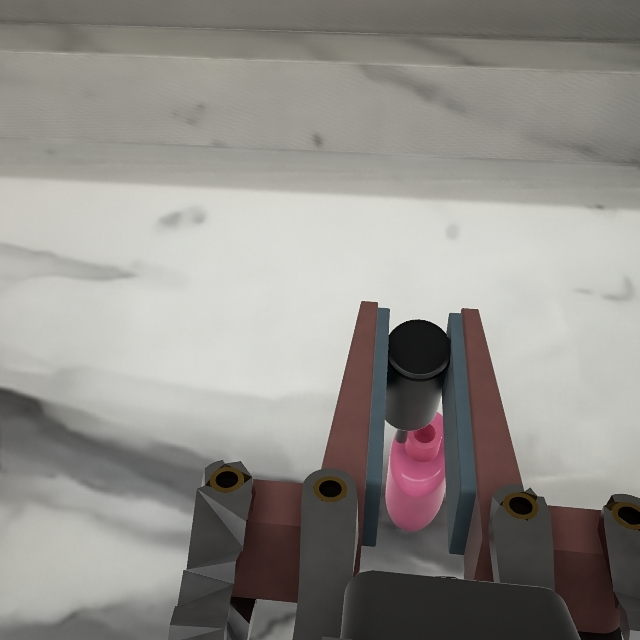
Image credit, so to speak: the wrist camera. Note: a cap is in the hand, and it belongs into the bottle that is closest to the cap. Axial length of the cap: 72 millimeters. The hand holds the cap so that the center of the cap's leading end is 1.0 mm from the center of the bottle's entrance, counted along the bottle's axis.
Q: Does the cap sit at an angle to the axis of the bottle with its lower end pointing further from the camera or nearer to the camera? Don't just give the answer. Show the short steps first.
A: Lower end at (401, 437)
50 mm back along its center line: (412, 381)
If it were straight, that would be at (409, 358)
The difference has a component of 21.3 px nearer to the camera
At about 3.31 px/mm, that's 21.3 / 3.31 = 6.4 mm
Its tail end leans asin(6.4 / 50) = 7° that way, so its lower end points further from the camera
So: further
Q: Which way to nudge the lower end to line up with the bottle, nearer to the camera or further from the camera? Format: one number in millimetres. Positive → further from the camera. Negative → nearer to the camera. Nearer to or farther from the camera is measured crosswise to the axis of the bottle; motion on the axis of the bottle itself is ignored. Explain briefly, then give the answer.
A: Lower end at (401, 437), bottle at (424, 432)
Gap along the axis ≈ 1.0 mm
Pushed straight in, it lands at (401, 438)
Its miss has a component of 9.4 px nearer to the camera
Scale that way ≈ 2.85 px/mm
Offset = 9.4 / 2.85 = 3.3 mm
So: 3.3
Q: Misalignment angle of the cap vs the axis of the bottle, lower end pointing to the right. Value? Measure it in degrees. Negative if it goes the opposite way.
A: -2
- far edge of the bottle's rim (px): (425, 422)
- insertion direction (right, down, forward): [0.04, 0.54, 0.84]
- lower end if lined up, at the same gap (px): (424, 431)
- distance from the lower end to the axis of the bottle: 7.8 mm
